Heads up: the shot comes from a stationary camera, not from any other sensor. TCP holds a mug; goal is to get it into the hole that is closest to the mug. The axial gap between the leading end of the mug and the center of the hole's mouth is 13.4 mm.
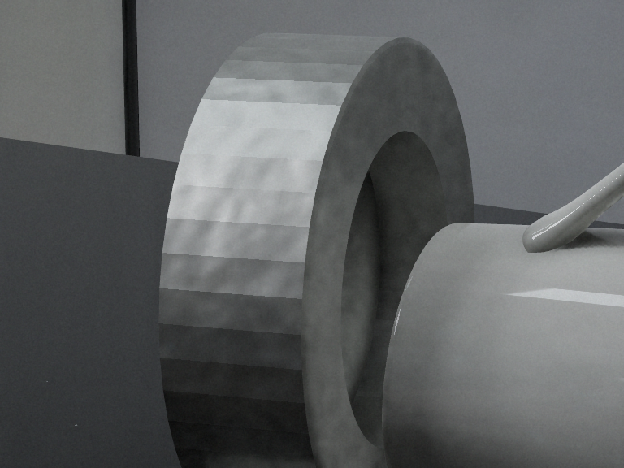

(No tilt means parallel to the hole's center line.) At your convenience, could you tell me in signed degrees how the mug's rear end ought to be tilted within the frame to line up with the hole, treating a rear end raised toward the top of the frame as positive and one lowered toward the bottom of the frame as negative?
+4°
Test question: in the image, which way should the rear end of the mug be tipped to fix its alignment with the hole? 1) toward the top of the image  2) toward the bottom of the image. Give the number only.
1
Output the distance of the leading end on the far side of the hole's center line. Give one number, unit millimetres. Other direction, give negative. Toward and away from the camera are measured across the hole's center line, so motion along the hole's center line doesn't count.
-6
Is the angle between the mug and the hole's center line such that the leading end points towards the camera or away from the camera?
away
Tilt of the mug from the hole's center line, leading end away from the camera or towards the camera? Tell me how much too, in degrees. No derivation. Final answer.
away, 2°
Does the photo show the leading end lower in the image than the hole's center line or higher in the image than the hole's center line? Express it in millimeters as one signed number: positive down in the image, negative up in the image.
18
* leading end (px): x=437, y=366
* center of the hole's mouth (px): x=398, y=289
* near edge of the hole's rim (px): x=341, y=283
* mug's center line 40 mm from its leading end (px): x=598, y=391
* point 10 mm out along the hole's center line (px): x=437, y=292
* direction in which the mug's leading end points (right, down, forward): [-0.91, -0.12, 0.40]
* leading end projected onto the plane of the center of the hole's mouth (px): x=383, y=362
